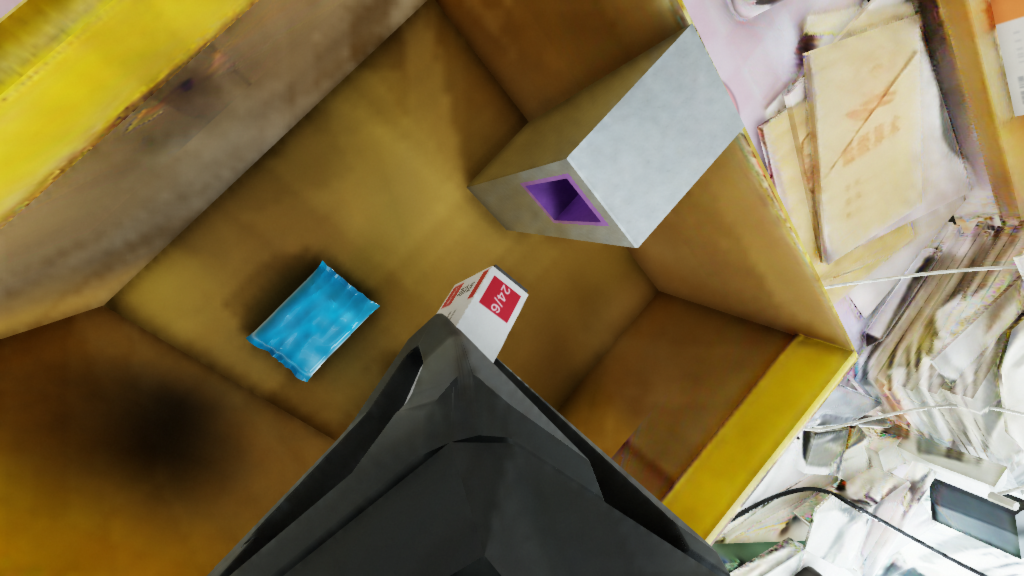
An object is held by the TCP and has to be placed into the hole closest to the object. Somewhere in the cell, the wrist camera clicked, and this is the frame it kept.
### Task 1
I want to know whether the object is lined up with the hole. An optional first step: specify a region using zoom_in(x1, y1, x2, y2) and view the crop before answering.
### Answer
zoom_in(370, 150, 600, 380)
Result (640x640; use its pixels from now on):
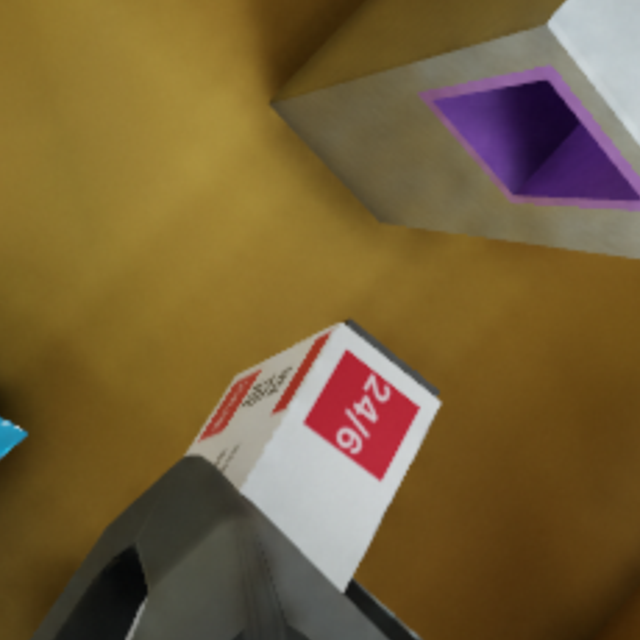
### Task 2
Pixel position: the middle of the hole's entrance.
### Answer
[528, 146]
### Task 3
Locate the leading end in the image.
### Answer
[335, 381]
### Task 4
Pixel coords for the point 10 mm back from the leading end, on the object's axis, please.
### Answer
[295, 449]
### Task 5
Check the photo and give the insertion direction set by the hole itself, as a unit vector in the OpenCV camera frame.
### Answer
[0.67, -0.74, 0.09]
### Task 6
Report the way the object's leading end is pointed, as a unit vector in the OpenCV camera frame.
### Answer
[0.43, -0.78, 0.45]
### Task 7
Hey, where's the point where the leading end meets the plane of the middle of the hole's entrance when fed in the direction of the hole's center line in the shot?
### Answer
[527, 171]
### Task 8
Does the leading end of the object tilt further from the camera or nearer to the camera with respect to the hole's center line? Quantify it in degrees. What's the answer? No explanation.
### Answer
22.7 degrees further
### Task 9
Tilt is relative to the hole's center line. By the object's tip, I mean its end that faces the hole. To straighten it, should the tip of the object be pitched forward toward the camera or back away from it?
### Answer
The tip should be pitched forward toward the camera.
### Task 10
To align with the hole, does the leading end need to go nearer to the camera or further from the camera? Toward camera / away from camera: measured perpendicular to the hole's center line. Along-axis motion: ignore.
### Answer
Nearer
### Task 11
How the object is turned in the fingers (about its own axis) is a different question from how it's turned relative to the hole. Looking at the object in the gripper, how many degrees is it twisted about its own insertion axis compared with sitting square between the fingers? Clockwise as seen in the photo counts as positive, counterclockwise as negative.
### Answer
-8.1°
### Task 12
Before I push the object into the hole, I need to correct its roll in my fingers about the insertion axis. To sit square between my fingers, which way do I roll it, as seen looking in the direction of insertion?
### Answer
Clockwise
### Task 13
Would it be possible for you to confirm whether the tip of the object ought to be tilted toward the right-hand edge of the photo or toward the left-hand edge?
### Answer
It ought to be tilted toward the right-hand edge.
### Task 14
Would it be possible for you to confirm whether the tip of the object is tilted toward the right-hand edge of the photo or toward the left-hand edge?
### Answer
It is tilted toward the left-hand edge.
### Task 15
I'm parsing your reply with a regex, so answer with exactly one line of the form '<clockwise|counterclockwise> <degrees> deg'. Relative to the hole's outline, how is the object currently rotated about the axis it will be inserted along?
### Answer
counterclockwise 4.9 deg
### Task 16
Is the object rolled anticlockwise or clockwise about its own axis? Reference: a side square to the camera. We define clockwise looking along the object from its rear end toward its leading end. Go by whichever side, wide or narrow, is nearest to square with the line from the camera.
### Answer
Clockwise
